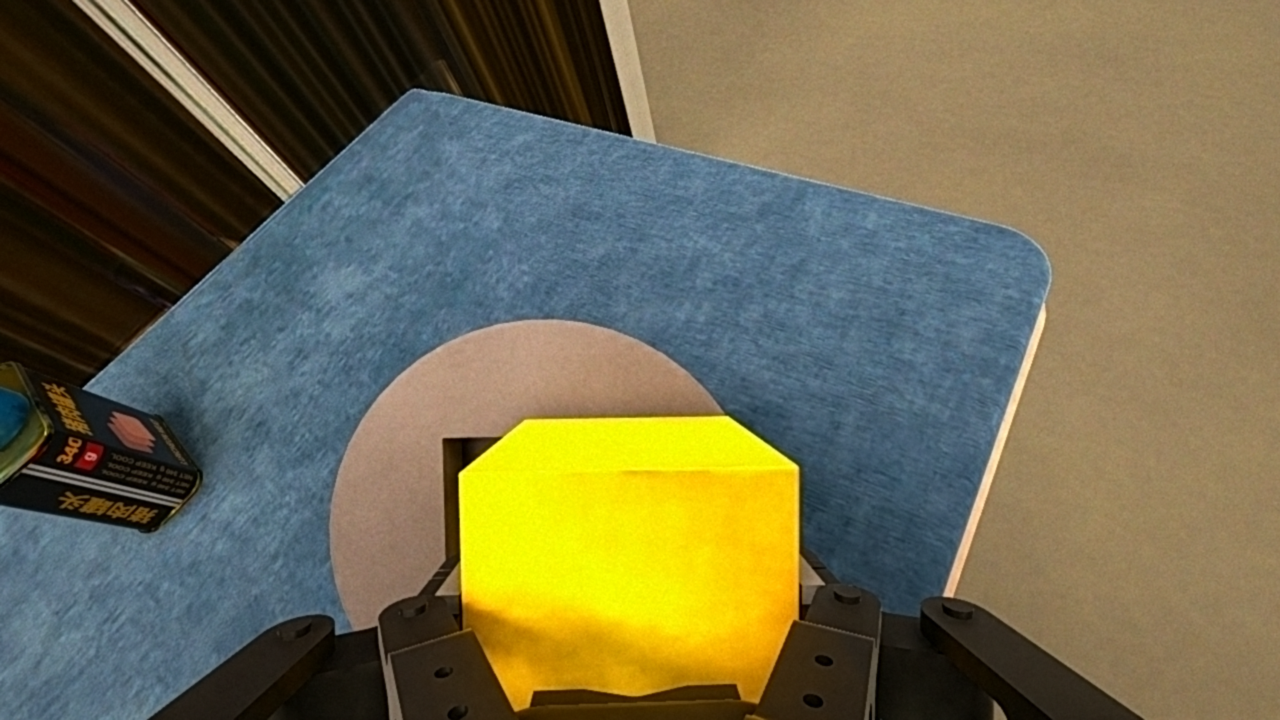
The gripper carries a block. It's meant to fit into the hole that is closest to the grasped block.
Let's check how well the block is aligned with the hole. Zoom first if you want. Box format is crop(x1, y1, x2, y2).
crop(380, 110, 990, 720)
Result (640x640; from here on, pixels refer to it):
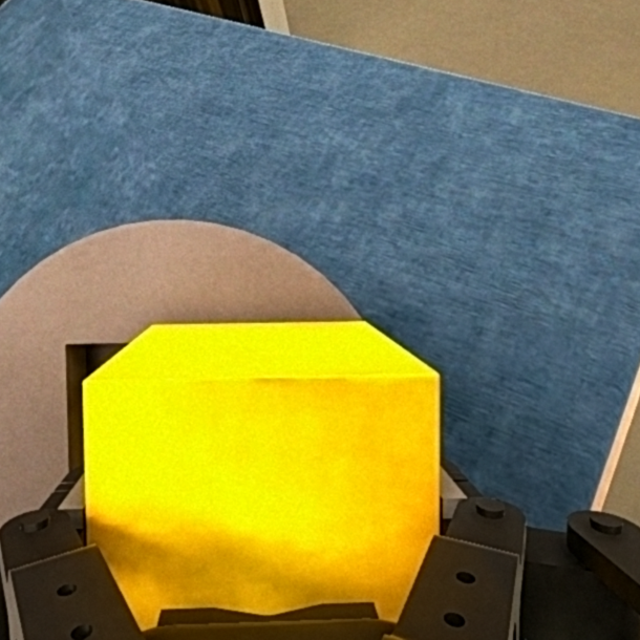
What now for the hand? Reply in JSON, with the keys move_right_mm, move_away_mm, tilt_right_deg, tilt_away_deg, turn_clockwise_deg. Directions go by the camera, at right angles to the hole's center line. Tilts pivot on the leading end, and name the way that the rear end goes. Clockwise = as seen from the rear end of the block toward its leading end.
{"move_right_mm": -25.9, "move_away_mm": 14.4, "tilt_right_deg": -2, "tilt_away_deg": 0, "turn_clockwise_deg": 0}
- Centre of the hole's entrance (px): (174,447)
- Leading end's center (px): (260,428)
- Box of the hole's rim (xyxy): [65, 340, 281, 553]
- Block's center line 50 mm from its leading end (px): (263,503)
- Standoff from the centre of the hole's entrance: 2.2 mm
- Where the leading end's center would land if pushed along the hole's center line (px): (261,426)
